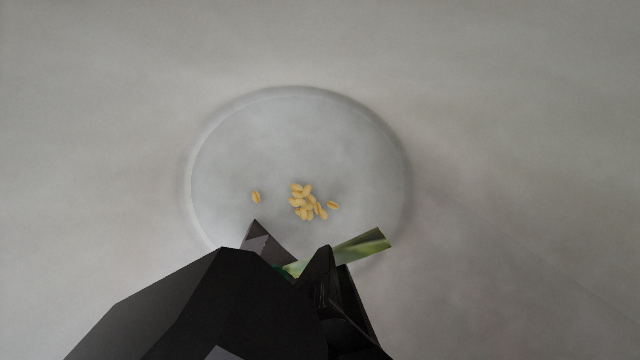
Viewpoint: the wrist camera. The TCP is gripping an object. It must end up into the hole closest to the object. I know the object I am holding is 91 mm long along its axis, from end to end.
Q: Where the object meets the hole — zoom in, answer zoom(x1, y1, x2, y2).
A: zoom(240, 200, 350, 310)
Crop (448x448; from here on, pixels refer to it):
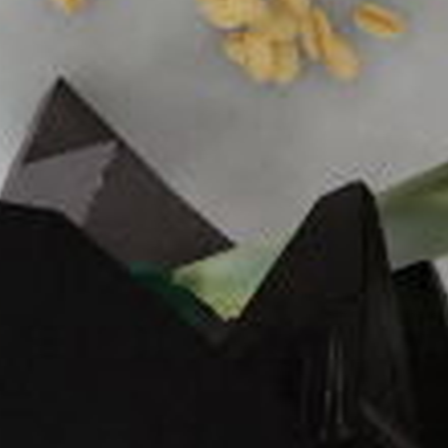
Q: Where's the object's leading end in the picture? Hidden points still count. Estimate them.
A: x=198, y=291
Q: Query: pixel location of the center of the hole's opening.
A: x=164, y=302
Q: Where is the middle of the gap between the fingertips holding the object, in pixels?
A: x=369, y=226
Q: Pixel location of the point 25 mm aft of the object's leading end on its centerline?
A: x=291, y=255
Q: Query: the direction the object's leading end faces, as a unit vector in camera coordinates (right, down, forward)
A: [-0.83, 0.45, 0.32]
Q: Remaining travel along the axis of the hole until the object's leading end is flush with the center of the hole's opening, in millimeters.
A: 1 mm
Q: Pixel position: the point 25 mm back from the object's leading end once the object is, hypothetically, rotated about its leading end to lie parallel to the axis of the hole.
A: x=291, y=278
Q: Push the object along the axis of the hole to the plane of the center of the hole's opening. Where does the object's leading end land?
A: x=193, y=291
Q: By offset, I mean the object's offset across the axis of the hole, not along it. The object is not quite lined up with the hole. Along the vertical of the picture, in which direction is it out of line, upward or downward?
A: Upward
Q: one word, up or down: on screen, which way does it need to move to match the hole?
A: down
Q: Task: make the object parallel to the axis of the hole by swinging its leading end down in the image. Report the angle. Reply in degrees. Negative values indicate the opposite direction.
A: -10
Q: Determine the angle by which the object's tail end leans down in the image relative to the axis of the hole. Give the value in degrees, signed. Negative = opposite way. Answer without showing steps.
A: -10
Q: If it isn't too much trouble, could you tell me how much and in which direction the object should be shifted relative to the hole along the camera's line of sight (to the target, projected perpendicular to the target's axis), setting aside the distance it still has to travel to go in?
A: 9 mm toward the camera
